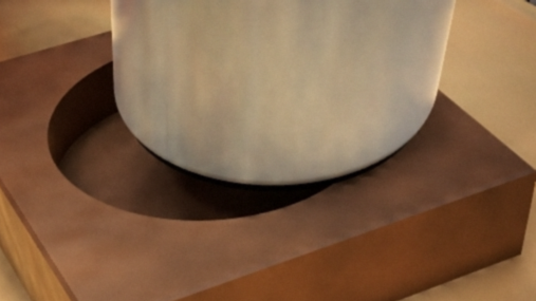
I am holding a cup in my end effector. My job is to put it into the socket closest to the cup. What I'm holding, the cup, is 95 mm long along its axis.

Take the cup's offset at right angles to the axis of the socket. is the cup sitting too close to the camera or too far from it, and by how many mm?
too far from the camera, 6.4 mm
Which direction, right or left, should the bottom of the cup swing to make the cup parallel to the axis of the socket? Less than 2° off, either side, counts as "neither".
neither
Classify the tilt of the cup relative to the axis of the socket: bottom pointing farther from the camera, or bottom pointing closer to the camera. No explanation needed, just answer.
Farther
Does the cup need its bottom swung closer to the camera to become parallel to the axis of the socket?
Yes
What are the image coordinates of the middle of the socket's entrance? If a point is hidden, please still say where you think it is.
(209,120)
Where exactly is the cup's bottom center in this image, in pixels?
(273,93)
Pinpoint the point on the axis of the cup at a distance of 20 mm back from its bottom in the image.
(278,17)
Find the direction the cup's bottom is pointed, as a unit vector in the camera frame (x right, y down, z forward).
[0.03, 0.72, 0.69]
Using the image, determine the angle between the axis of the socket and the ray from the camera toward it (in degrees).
54.7°
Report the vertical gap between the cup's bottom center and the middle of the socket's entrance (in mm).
2.7 mm
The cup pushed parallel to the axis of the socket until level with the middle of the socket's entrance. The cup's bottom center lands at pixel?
(273,103)
